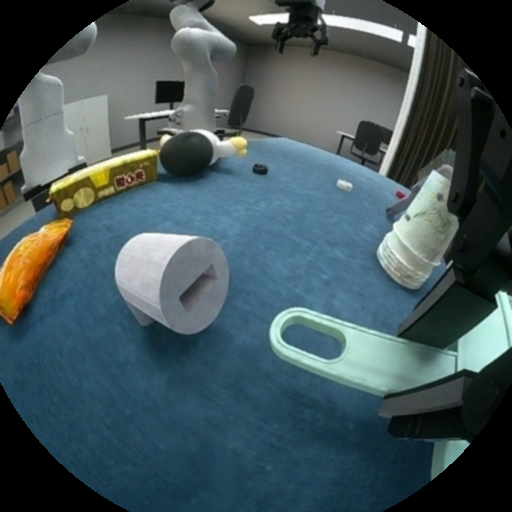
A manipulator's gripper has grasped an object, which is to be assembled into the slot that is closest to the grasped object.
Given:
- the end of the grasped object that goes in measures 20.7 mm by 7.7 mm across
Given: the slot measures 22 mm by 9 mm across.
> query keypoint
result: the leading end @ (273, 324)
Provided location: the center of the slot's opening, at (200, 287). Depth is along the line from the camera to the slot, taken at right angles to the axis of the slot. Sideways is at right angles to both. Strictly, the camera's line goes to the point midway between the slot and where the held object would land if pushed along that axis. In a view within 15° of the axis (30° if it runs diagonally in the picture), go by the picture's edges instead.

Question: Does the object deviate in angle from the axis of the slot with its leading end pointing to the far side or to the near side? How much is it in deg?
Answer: near side, 3 degrees

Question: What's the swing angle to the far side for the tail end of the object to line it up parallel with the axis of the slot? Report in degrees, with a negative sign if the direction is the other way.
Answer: -3

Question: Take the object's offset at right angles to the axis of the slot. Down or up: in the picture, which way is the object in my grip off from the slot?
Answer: down

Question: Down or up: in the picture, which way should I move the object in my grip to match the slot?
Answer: up

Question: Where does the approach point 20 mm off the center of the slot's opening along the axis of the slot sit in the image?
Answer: (240, 299)

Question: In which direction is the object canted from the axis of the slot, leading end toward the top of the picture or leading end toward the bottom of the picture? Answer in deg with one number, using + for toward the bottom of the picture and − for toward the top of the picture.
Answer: -8

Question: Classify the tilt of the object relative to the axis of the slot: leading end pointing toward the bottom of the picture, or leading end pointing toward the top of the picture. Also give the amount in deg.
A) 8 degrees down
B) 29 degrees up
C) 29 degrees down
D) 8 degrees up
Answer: D

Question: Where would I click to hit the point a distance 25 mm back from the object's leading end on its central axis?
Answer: (334, 349)

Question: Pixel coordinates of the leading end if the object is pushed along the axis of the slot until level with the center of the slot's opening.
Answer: (211, 305)

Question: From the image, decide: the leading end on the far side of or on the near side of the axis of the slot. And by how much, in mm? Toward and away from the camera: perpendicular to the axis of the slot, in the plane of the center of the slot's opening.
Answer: far side, 11.2 mm

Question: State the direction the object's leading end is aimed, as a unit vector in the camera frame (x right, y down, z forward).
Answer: [-0.85, -0.27, 0.45]

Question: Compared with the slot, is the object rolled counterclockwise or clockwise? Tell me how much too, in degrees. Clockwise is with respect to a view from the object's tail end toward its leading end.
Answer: counterclockwise, 6 degrees

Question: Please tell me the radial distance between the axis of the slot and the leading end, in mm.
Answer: 12.6 mm

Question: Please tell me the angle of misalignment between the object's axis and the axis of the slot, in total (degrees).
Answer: 9 degrees
